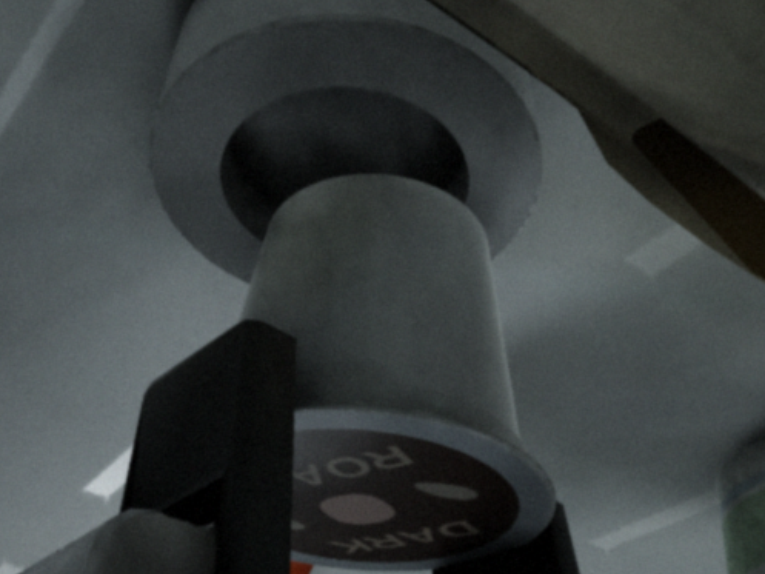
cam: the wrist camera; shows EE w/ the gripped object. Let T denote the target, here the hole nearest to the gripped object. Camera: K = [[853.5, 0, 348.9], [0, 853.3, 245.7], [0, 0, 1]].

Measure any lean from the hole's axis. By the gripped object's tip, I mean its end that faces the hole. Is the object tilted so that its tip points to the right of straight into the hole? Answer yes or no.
yes
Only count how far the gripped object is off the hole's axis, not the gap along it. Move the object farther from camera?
No
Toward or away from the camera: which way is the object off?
Away from the camera
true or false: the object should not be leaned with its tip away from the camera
false
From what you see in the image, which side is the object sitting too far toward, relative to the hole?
The right
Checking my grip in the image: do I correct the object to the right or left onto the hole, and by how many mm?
Left, 6 mm
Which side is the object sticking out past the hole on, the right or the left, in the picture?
right
